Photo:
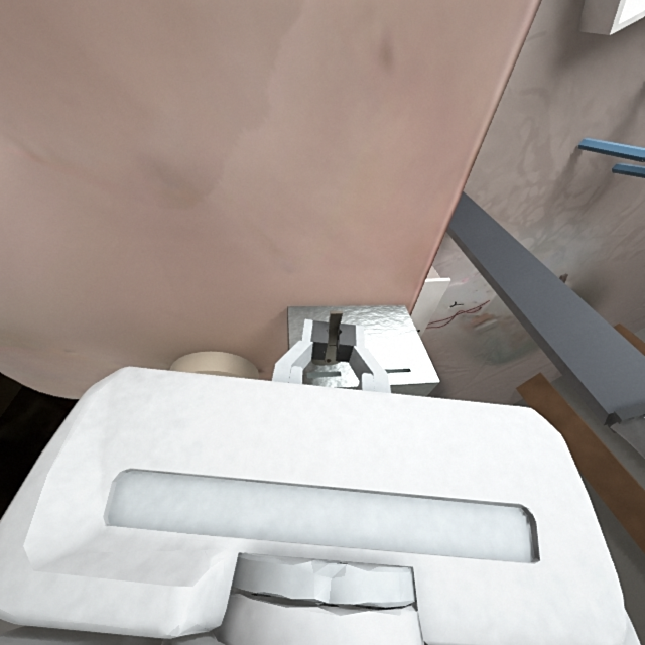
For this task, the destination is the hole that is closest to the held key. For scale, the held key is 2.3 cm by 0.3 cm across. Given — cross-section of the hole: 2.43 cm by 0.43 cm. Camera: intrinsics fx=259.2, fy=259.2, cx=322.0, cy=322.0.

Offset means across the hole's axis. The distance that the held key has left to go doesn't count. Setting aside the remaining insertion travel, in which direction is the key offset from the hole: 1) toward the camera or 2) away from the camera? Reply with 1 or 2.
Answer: 2

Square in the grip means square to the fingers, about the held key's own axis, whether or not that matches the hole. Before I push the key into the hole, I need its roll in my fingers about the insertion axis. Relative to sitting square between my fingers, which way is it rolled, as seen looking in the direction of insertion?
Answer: Counterclockwise

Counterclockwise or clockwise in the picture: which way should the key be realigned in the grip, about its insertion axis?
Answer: clockwise

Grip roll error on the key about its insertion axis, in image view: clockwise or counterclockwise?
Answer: counterclockwise
